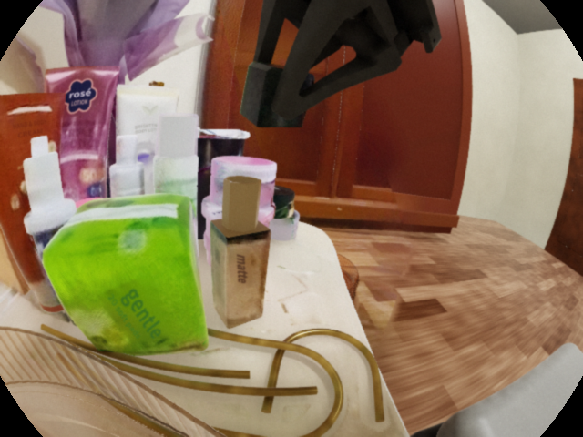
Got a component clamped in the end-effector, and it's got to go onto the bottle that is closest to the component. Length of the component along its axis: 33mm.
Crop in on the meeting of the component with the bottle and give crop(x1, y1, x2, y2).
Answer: crop(190, 30, 350, 190)
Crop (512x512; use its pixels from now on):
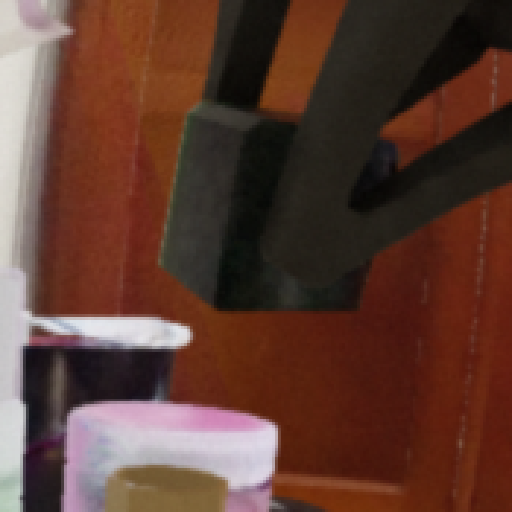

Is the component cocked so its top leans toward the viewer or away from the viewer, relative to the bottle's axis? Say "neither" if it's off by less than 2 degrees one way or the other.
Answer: Toward

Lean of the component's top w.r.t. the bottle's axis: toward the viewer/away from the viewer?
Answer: Toward

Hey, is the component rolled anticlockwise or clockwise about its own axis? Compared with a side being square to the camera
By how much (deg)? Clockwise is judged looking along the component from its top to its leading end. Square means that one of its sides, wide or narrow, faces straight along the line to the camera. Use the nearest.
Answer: Anticlockwise, 33 degrees

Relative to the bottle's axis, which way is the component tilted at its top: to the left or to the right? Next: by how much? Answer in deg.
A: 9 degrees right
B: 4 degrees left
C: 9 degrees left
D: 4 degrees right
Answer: D

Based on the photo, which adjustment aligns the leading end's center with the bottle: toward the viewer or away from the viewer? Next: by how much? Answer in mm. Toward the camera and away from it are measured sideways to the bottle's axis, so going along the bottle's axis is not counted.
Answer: Hard to tell from this view: somewhere between 14.0 mm toward and 2.0 mm toward. A closer look or another angle would help.
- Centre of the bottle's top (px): [168, 477]
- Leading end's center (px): [257, 285]
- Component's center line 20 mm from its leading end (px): [280, 186]
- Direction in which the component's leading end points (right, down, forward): [-0.24, 0.73, 0.64]
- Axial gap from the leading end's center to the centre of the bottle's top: 38.3 mm
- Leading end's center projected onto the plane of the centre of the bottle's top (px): [234, 476]
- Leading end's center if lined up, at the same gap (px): [189, 276]
